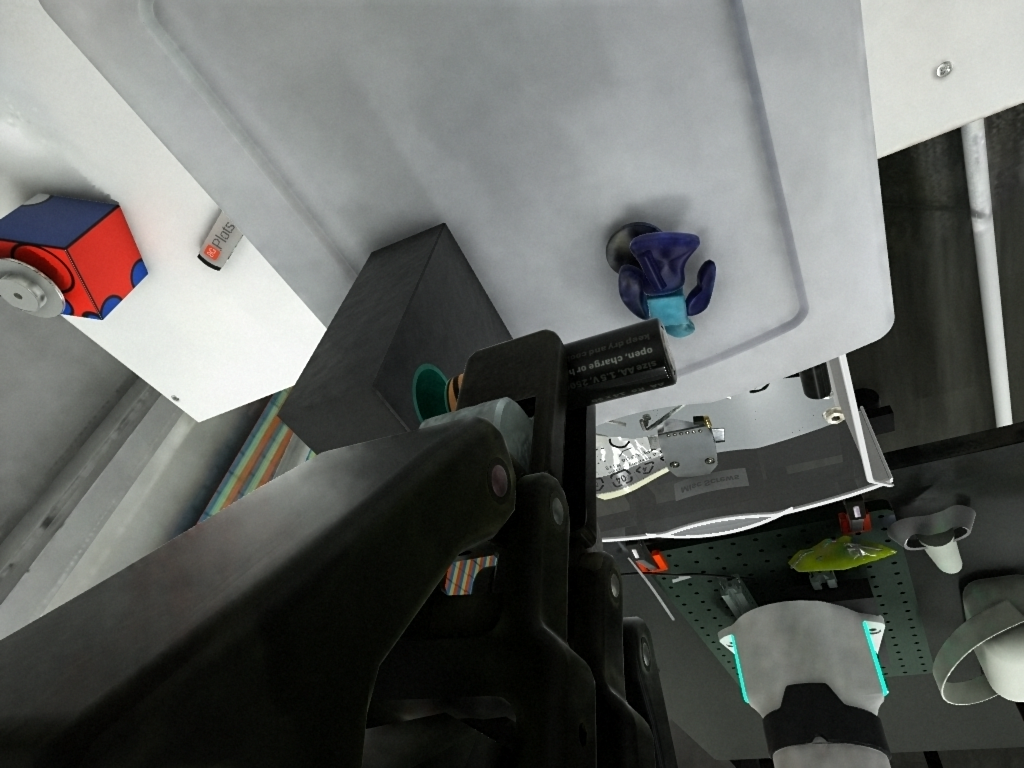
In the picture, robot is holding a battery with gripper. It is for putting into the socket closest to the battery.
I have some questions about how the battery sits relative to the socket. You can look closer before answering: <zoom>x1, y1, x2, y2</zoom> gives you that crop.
<zoom>350, 220, 710, 580</zoom>
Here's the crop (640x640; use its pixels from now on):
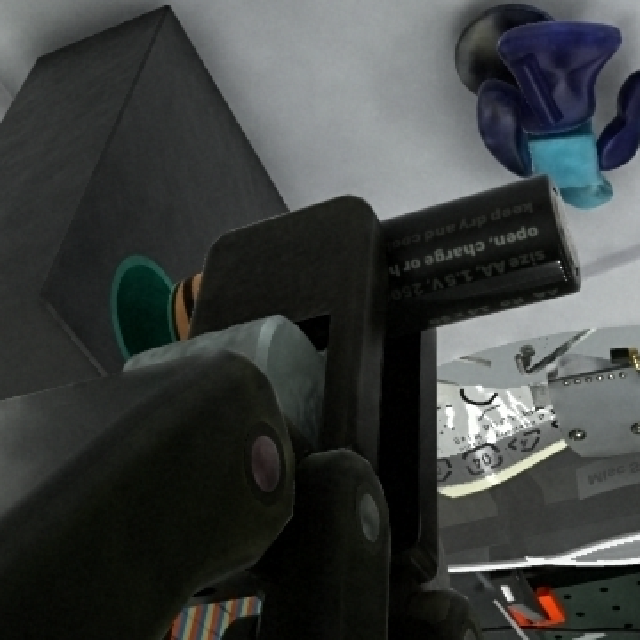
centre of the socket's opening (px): (152, 324)
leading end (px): (185, 334)
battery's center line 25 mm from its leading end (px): (359, 286)
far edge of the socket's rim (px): (181, 316)
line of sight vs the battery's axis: 62 degrees
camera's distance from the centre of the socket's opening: 14.8 cm
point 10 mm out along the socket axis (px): (213, 307)
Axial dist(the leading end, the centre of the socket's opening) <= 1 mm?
no
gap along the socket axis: 9 mm
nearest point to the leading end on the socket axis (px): (208, 309)
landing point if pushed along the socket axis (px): (127, 349)
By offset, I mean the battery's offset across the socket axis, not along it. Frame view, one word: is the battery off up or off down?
down
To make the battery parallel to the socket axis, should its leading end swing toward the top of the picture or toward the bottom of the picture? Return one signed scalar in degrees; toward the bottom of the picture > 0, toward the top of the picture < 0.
0
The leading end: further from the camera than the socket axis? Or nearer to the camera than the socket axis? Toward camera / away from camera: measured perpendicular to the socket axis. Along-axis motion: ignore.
nearer
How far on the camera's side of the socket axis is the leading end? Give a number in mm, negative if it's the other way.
8
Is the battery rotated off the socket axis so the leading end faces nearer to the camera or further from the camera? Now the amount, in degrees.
1 degree nearer
